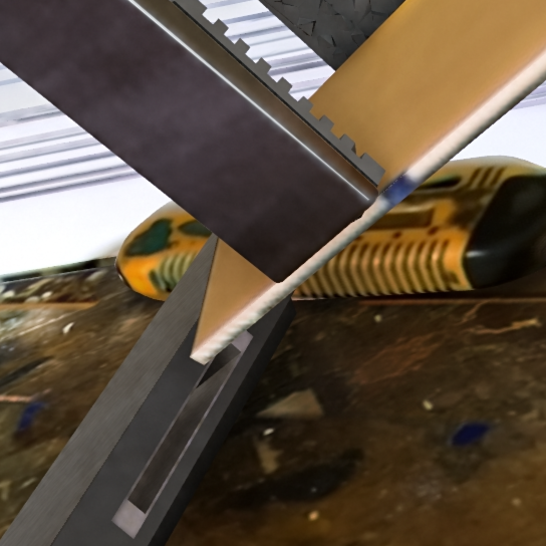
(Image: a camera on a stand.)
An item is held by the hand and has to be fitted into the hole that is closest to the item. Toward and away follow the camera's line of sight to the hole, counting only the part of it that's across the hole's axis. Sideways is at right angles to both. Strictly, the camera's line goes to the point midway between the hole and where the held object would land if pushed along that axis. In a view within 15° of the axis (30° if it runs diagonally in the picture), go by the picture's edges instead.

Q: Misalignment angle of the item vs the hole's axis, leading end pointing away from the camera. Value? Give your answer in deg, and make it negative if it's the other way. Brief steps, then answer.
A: If it were straight, the item would be seen about 49° from end-on
It's seen about 48° from end-on
Its back end leans 49 - 48 = 1° towards the camera, so its leading end points away from the camera
Final answer: 1

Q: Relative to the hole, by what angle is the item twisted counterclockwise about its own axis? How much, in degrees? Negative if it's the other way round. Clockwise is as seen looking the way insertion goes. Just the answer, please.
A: 15
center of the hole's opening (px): (188, 420)
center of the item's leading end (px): (218, 265)
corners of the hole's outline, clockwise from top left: (226, 338), (241, 352), (145, 514), (127, 499)
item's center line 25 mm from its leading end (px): (297, 192)
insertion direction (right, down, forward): [-0.55, 0.45, 0.70]
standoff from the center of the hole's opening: 23.8 mm
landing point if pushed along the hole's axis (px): (151, 326)
